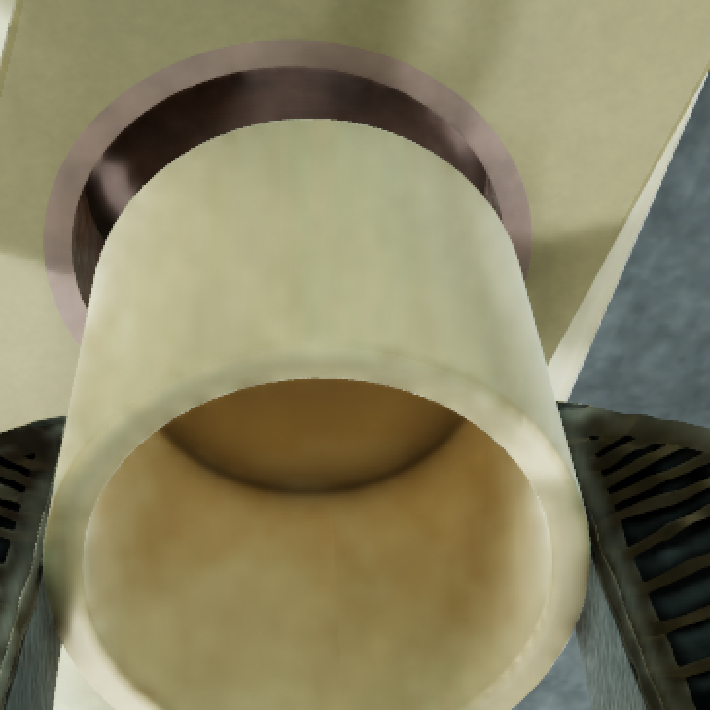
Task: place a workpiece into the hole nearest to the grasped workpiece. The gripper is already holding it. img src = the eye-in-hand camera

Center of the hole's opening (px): (288, 257)
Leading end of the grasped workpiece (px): (308, 317)
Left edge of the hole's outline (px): (73, 266)
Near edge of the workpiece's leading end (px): (300, 115)
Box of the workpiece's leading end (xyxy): [92, 116, 522, 492]
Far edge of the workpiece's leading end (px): (315, 492)
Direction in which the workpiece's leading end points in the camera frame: [-0.03, -0.53, 0.85]
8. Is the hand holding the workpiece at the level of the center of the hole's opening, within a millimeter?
No
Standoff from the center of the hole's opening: 9 mm
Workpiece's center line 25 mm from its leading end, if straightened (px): (314, 442)
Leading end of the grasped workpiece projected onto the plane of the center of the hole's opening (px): (306, 278)
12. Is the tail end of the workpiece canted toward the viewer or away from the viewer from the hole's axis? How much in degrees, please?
9° toward
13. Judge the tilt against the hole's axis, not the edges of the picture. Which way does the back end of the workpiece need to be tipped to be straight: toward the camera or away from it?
The back end needs to be tipped away from the camera.
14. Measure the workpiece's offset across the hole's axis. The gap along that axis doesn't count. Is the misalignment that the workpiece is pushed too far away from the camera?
Yes
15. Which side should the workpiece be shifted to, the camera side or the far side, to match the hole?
The camera side, 4 mm.
